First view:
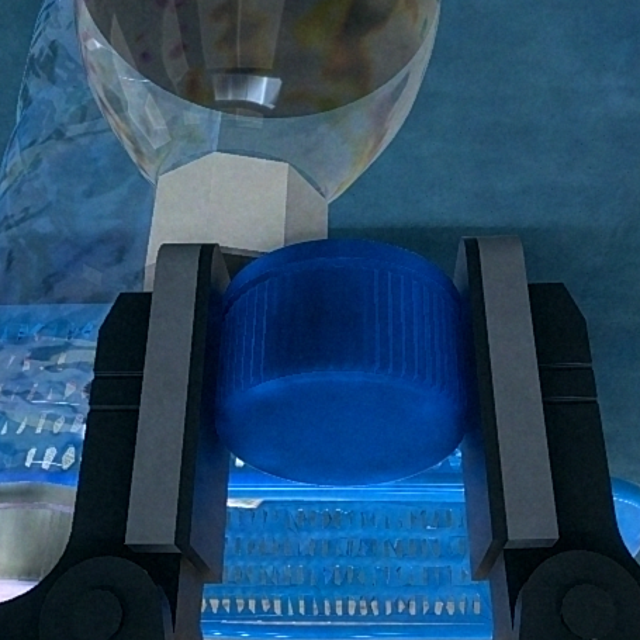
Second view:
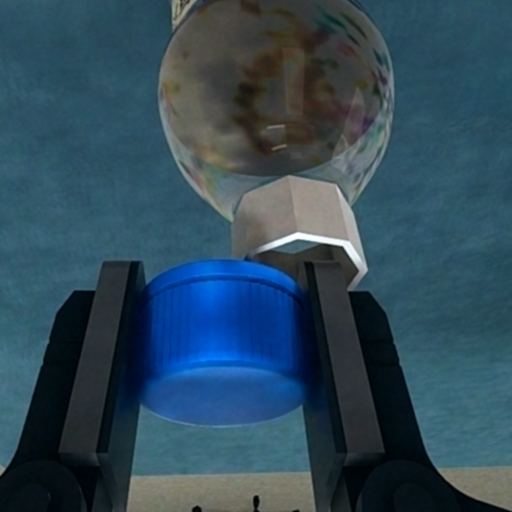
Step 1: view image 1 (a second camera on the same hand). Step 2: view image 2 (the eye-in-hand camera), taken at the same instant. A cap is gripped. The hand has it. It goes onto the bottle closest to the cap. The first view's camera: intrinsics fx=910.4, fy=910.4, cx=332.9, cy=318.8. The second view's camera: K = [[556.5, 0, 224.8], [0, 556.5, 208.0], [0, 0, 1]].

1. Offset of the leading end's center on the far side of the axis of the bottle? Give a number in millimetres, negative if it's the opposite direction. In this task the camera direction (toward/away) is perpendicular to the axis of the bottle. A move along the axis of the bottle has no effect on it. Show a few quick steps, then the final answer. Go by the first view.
The first view: leading end at (341, 313), bottle at (233, 297)
The second view: leading end at (221, 304), bottle at (299, 276)
Let g be the gap along the axis, d the offset away from the first view's camera, and s the offset to the right in the first view
s ≈ 14.4 mm
In the first view it looks 0.7 mm out along the axis: 0.85 g + 0.52 d - 0.04 s = 0.7
In the second view it looks 3.3 mm out along the axis: 0.81 g - 0.57 d - 0.18 s = 3.3
Solving: g = 4.2 mm, d = -4.4 mm
=> -4.4

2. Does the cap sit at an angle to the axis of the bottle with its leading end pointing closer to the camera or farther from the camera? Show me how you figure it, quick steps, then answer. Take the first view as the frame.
Leading end at (341, 313)
10 mm back along its center line: (341, 380)
If it were straight, that would be at (340, 383)
The difference has a component of 2.8 px closer to the camera
At about 3.7 px/mm, that's 2.8 / 3.7 = 0.8 mm
Its rear end leans asin(0.8 / 10) = 5° that way, so its leading end points farther from the camera
=> Farther

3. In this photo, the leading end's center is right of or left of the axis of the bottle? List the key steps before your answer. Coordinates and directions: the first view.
Leading end at (341, 313), bottle at (233, 297)
Gap along the axis ≈ 4.2 mm
Pushed straight on, it lands at (342, 286)
Its miss has a component of 108.6 px right
Scale that way ≈ 7.56 px/mm
Offset = 108.6 / 7.56 = 14.4 mm
=> Right
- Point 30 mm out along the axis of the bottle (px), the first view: (213, 514)
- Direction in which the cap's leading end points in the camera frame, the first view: [0.01, -0.82, 0.57]
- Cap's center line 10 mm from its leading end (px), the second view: (222, 355)
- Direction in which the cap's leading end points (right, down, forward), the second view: [-0.01, -0.77, 0.64]
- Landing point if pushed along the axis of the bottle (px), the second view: (221, 286)
